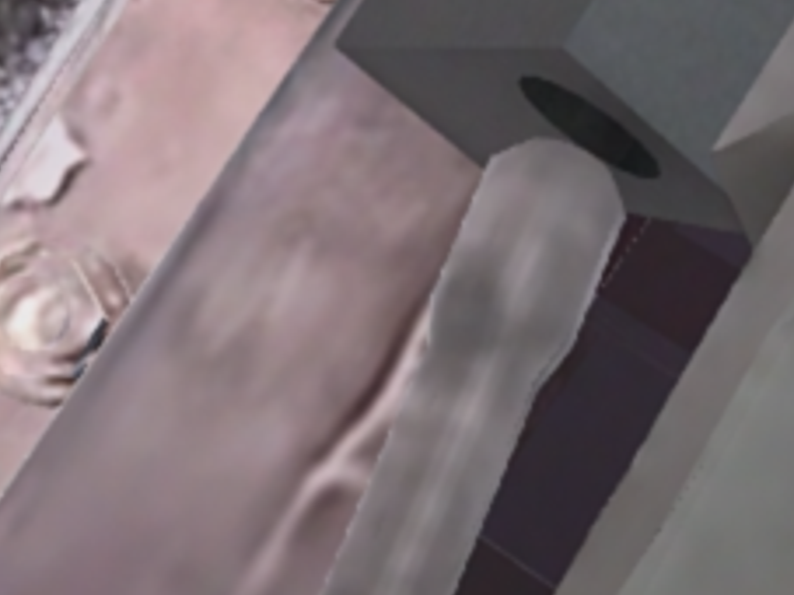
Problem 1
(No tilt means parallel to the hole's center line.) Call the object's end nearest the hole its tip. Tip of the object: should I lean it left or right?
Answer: Right.
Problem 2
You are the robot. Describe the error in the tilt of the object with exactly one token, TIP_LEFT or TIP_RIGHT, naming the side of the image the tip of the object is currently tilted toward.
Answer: TIP_LEFT
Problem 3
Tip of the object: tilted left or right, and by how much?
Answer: Left by 11°
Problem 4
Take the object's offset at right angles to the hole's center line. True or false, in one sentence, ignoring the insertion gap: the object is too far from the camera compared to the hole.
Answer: False, it is not too far from the camera.
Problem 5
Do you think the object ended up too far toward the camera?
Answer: Yes
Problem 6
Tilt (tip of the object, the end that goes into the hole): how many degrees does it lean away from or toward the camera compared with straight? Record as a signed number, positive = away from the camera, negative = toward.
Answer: 14°
